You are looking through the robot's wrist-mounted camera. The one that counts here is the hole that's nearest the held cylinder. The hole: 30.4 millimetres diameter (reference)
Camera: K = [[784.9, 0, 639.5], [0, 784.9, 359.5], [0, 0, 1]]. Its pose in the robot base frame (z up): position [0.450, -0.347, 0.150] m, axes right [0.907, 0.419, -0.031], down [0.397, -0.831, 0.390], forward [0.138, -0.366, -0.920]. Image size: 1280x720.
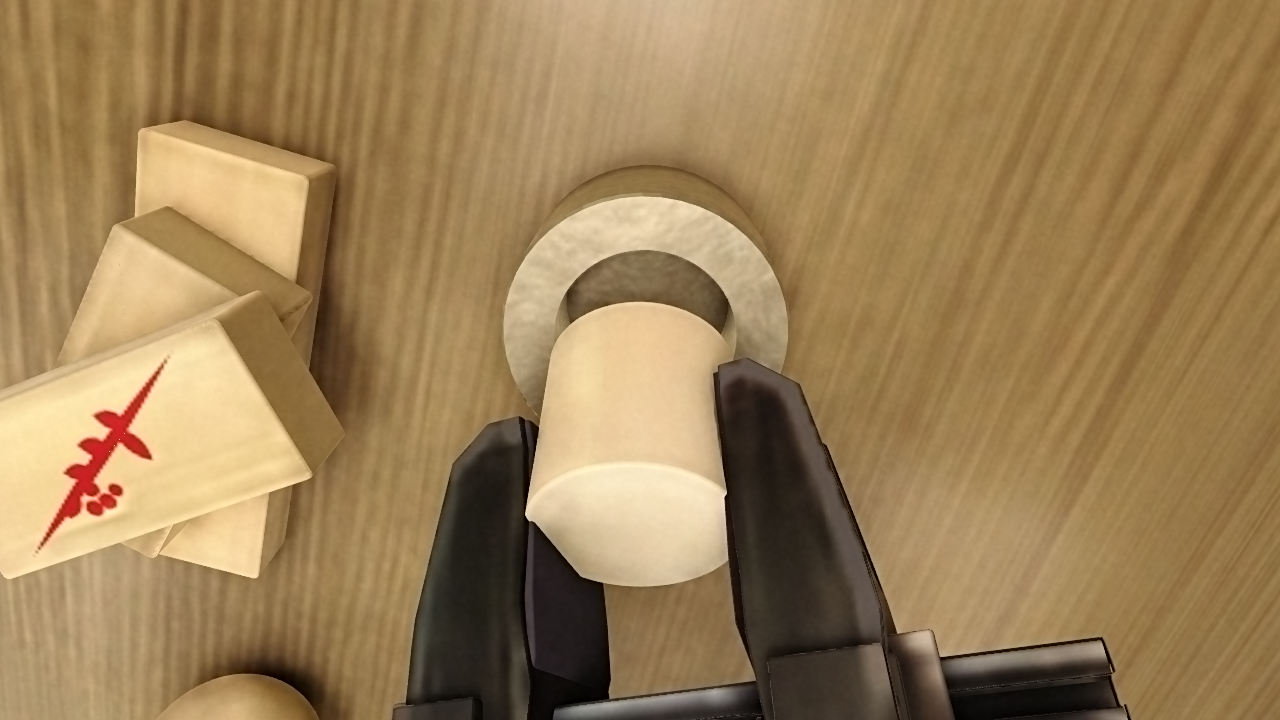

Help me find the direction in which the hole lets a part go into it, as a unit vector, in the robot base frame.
[0.00, 0.00, -1.00]
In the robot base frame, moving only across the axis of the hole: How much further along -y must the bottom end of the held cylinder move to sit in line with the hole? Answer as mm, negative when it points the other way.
-2.1
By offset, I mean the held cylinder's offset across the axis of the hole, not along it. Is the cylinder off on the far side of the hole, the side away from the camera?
Yes
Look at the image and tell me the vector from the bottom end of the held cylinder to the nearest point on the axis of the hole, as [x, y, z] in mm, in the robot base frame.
[-0.6, 2.1, 0.0]
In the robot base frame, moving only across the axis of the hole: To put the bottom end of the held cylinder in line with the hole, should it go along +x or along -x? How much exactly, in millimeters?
0.6 mm -x
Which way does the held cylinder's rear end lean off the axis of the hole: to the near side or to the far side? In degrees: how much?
22.0° to the far side
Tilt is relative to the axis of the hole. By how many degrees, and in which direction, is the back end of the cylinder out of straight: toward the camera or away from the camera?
22.0°, away from the camera
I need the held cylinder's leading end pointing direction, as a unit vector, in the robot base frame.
[-0.15, 0.34, -0.93]
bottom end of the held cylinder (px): (641, 370)
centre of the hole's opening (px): (645, 338)
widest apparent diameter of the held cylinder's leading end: 184 px
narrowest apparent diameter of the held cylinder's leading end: 128 px
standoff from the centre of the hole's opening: 8.3 mm
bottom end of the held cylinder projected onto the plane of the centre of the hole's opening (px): (643, 350)
